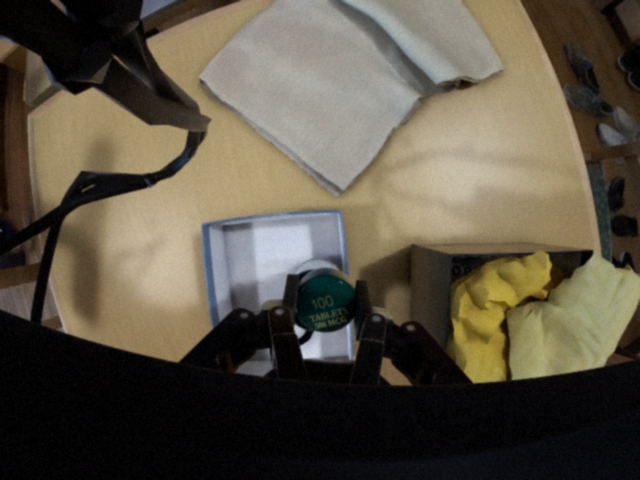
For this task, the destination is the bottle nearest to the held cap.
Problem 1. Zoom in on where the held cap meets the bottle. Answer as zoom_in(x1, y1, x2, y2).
zoom_in(260, 210, 420, 370)
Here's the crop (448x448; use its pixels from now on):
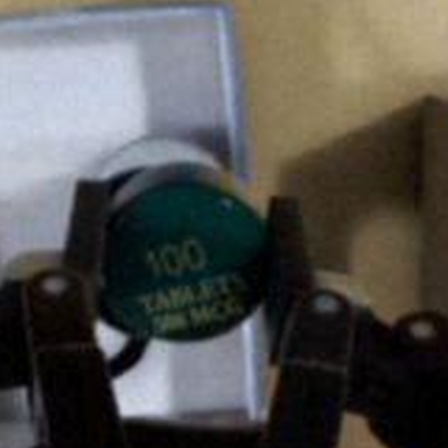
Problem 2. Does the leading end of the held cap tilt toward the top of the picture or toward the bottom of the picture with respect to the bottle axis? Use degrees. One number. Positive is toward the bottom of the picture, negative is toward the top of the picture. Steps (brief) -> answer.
Leading end at (184, 238)
10 mm back along its center line: (184, 255)
If it were straight, that would be at (184, 247)
The difference has a component of 7.4 px toward the bottom of the picture
At about 4.22 px/mm, that's 7.4 / 4.22 = 1.8 mm
Its rear end leans asin(1.8 / 10) = 10° that way, so its leading end points toward the top of the picture
Answer: -10
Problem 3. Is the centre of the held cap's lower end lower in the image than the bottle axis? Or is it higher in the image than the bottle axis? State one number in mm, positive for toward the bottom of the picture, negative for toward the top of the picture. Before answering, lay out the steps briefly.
Leading end at (184, 238), bottle at (151, 280)
Gap along the axis ≈ 9.2 mm
Pushed straight on, it lands at (184, 229)
Its miss has a component of 50.8 px toward the top of the picture
Scale that way ≈ 3.85 px/mm
Offset = 50.8 / 3.85 = 13.2 mm
Answer: -13.2
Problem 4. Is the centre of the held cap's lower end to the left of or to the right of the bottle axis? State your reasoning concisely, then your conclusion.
Leading end at (184, 238), bottle at (151, 280)
Gap along the axis ≈ 9.2 mm
Pushed straight on, it lands at (184, 229)
Its miss has a component of 33.6 px to the right
Scale that way ≈ 3.99 px/mm
Offset = 33.6 / 3.99 = 8.4 mm
Answer: Right
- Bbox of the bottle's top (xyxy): [89, 220, 212, 337]
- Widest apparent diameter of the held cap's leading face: 165 px
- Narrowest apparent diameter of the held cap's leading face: 150 px
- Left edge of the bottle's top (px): (89, 279)
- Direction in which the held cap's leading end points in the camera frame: [0.01, -0.23, 0.97]
